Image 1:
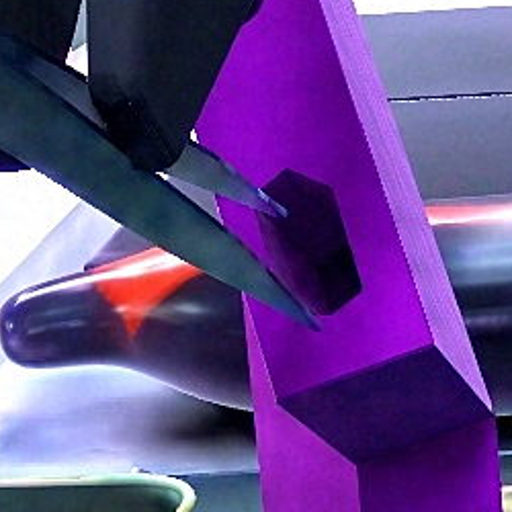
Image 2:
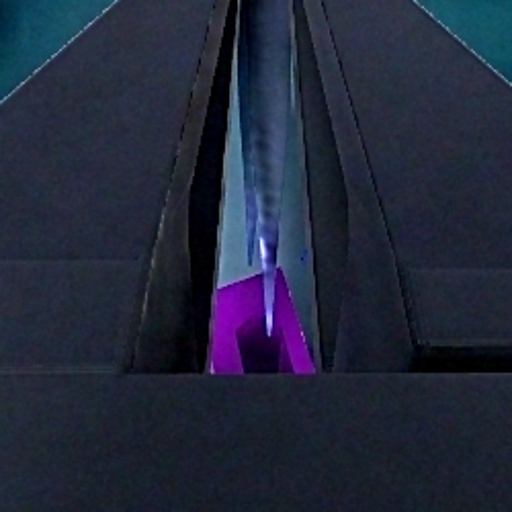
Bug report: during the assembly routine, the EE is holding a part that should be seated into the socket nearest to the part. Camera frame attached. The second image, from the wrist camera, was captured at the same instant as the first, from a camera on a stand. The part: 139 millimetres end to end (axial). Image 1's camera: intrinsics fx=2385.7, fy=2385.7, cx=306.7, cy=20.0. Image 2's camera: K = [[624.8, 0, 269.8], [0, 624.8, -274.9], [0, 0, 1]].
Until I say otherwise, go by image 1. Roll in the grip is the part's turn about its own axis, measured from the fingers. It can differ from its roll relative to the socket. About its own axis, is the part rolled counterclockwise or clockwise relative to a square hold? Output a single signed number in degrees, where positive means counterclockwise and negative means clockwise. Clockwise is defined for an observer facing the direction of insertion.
17

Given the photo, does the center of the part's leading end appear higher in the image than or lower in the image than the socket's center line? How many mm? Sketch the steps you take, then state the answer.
Leading end at [301, 270], socket at [306, 241]
Gap along the axis ≈ 10.1 mm
Pushed straight in, it lands at [322, 291]
Its miss has a component of 50.9 px toward the bottom of the picture
Scale that way ≈ 8.45 px/mm
Offset = 50.9 / 8.45 = 6.0 mm
Final answer: 6.0 mm lower

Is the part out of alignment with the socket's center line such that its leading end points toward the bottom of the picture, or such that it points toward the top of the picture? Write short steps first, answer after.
Leading end at [301, 270]
50 mm back along its center line: [184, 196]
If it were straight, that would be at [177, 141]
The difference has a component of 54.6 px toward the bottom of the picture
At about 10.51 px/mm, that's 54.6 / 10.51 = 5.2 mm
Its back end leans asin(5.2 / 50) = 6° that way, so its leading end points toward the top of the picture
Final answer: up

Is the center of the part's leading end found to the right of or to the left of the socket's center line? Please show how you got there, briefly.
Leading end at [301, 270], socket at [306, 241]
Gap along the axis ≈ 10.1 mm
Pushed straight in, it lands at [322, 291]
Its miss has a component of 16.0 px right
Scale that way ≈ 8.46 px/mm
Offset = 16.0 / 8.46 = 1.9 mm
Final answer: right
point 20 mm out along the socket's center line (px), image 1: [264, 195]
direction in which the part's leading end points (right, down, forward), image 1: [0.21, 0.24, 0.95]
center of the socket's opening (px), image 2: [267, 366]
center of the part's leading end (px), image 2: [259, 297]
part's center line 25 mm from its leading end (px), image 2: [261, 195]
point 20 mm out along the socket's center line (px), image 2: [270, 297]
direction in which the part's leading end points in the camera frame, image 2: [-0.02, 0.98, 0.19]
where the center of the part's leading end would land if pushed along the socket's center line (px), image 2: [258, 330]

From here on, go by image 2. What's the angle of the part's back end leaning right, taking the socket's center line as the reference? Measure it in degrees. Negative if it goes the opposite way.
-1

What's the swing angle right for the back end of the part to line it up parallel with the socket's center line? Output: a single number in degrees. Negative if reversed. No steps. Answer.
1
